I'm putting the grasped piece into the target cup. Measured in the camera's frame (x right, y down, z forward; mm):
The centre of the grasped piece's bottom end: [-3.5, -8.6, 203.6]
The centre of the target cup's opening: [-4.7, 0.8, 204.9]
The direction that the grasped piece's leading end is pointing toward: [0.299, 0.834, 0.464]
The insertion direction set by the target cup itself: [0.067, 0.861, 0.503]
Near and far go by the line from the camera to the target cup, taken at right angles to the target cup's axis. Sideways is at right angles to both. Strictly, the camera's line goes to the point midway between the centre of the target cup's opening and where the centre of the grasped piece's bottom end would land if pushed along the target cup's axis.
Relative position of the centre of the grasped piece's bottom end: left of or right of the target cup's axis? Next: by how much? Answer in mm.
Right, 2.0 mm
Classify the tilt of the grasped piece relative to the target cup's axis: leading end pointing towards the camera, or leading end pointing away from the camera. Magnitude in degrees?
Towards, 2 deg
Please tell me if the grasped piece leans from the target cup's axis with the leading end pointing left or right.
Right
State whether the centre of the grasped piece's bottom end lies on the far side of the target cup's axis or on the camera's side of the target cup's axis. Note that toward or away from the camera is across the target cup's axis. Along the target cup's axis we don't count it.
Far side
